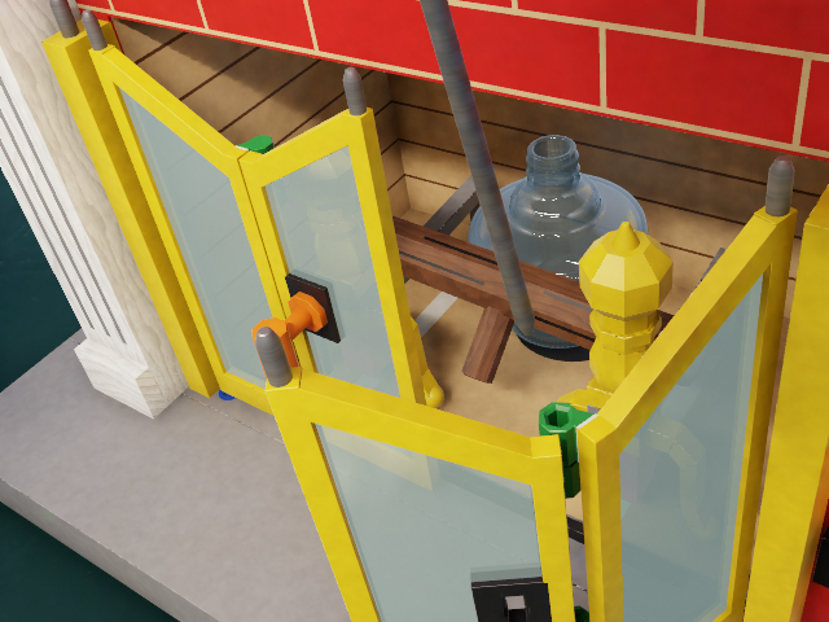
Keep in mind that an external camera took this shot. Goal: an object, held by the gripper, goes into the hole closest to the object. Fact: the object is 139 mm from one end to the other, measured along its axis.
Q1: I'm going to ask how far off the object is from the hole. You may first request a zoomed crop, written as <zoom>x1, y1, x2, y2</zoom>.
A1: <zoom>350, 240, 670, 560</zoom>
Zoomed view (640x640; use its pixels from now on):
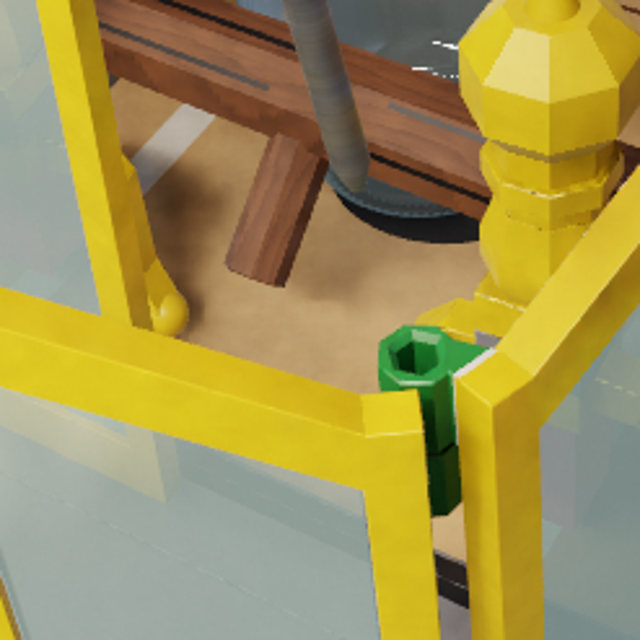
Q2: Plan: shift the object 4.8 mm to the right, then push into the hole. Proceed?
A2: No. Tilt the object's rear end 8° to the right and 3° further from the camera, pivoting on its lower end. Then make that move, and push it straight in.
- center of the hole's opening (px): (417, 353)
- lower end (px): (358, 188)
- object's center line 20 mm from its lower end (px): (316, 42)
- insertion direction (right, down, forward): [0.14, 0.75, 0.65]
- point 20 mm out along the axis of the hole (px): (408, 220)
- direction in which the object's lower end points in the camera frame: [0.27, 0.69, 0.67]
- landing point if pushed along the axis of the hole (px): (373, 359)
